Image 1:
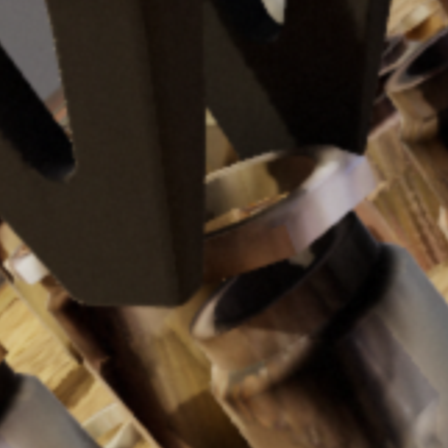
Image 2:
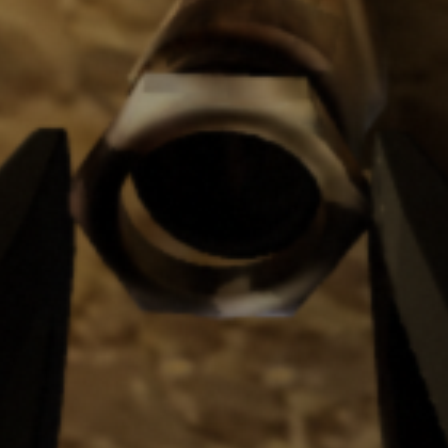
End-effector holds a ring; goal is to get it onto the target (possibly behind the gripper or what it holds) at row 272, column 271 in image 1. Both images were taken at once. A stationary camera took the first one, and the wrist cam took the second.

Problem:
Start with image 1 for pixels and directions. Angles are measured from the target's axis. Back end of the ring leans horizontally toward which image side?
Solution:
Right
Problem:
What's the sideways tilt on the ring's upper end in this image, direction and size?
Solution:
Right, 14°
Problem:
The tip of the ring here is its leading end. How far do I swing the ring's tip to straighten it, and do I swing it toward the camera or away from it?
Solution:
3°, toward the camera
